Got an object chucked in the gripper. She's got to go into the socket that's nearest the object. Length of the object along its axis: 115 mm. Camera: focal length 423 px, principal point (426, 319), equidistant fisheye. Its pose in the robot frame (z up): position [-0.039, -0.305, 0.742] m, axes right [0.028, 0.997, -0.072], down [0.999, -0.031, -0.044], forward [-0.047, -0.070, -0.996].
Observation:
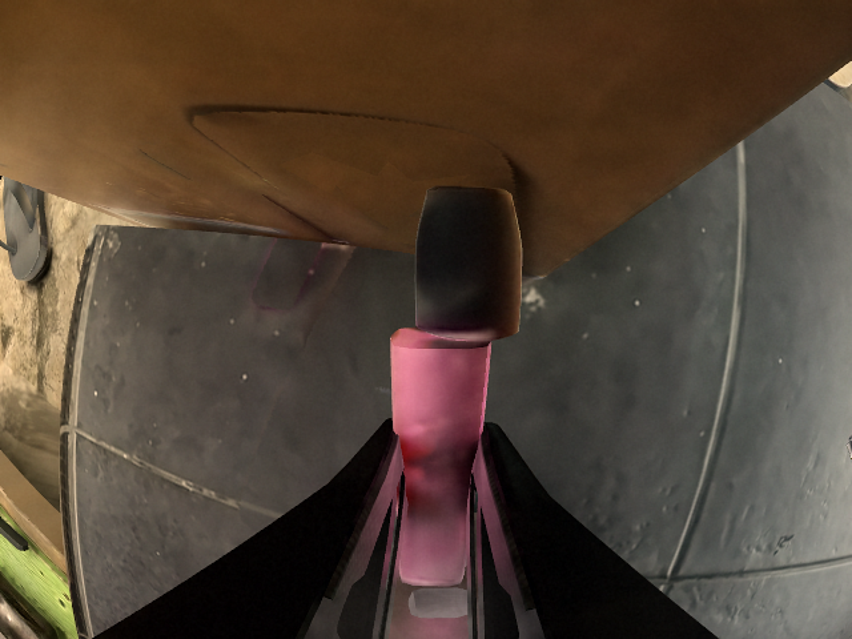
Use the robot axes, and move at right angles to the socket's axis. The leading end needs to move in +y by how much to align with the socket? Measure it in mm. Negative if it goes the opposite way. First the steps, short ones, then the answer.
Move right ≈ 1.7 mm, along [-0.05, 0.99, -0.10]
Move away from the camera ≈ -2.6 mm, along [-0.46, -0.11, -0.88]
y: 1.7 × 0.99 + -2.6 × -0.11 = 2.0 mm
=> 2.0

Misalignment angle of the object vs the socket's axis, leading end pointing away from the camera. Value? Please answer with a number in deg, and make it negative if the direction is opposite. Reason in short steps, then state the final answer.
If it were straight, the object would be seen about 31° from end-on
It's seen about 32° from end-on
Its tail end leans 32 - 31 = 1° away from the camera, so its leading end points toward the camera
=> -1

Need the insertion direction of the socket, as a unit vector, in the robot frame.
[0.89, 0.00, -0.46]

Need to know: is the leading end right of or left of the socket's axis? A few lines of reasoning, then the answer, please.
Leading end at (431, 573), socket at (439, 602)
Gap along the axis ≈ 17.7 mm
Pushed straight in, it lands at (434, 597)
Its miss has a component of 5.0 px left
Scale that way ≈ 2.86 px/mm
Offset = 5.0 / 2.86 = 1.7 mm
=> Left

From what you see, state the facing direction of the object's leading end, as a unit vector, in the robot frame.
[0.89, -0.07, -0.45]

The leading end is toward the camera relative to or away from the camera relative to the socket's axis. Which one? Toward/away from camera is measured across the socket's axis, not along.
Away

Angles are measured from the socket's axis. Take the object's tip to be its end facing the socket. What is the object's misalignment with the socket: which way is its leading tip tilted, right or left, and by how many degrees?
Left, 4 degrees

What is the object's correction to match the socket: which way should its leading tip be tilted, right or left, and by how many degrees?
Right, 4 degrees
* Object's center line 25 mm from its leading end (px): (433, 528)
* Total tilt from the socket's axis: 4 degrees
